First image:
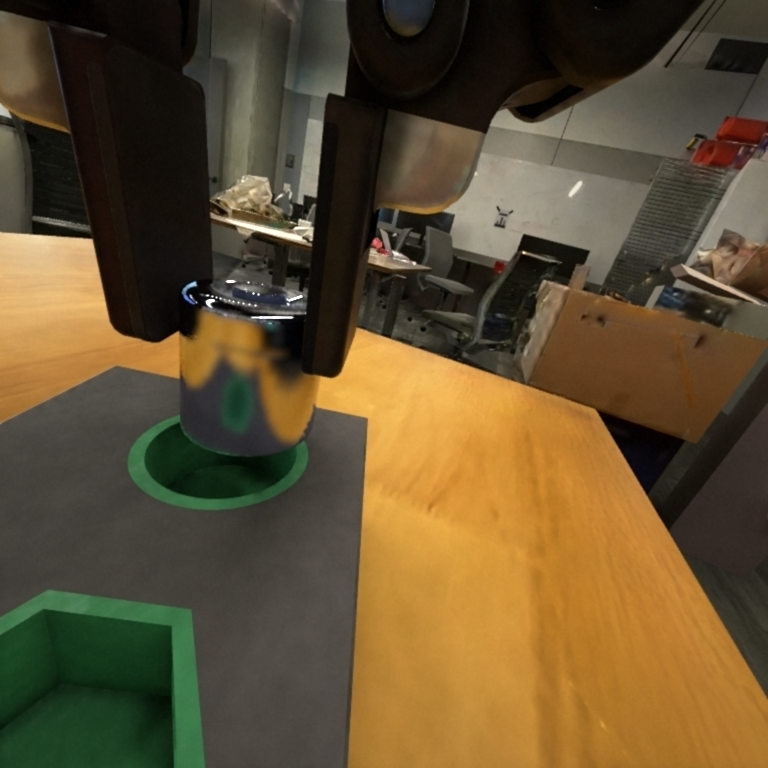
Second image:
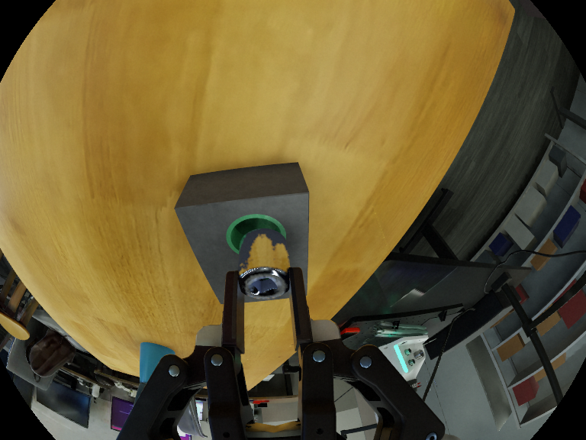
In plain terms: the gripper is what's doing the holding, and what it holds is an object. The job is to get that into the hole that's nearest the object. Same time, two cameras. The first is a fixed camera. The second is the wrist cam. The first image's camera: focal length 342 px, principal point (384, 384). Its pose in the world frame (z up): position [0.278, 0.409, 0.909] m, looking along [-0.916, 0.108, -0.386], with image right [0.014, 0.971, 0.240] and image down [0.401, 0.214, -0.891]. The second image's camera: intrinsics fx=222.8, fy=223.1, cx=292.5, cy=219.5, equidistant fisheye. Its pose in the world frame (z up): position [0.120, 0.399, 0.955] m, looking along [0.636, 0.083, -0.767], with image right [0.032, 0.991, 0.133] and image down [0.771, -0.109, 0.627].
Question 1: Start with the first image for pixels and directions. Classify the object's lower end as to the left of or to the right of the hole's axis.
Right
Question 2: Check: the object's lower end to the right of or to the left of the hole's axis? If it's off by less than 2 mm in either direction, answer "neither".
Right
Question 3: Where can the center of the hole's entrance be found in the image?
(227, 449)
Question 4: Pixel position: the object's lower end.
(250, 420)
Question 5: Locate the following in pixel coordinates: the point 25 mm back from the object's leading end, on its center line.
(260, 310)
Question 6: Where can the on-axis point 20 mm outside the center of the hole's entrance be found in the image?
(233, 369)
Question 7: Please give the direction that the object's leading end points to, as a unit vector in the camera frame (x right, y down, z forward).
[-0.22, 0.90, 0.38]
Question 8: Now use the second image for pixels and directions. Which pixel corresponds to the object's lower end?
(263, 245)
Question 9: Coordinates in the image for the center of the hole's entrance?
(256, 238)
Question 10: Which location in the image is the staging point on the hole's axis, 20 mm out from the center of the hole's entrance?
(256, 263)
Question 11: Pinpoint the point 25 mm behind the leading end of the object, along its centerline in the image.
(264, 281)
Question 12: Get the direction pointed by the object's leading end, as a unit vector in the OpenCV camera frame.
[-0.11, -0.63, 0.77]
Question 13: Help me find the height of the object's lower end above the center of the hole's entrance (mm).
8.1 mm
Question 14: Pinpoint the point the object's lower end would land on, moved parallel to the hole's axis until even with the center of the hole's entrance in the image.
(262, 236)
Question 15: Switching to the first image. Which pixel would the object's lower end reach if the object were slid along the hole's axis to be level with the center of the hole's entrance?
(247, 450)
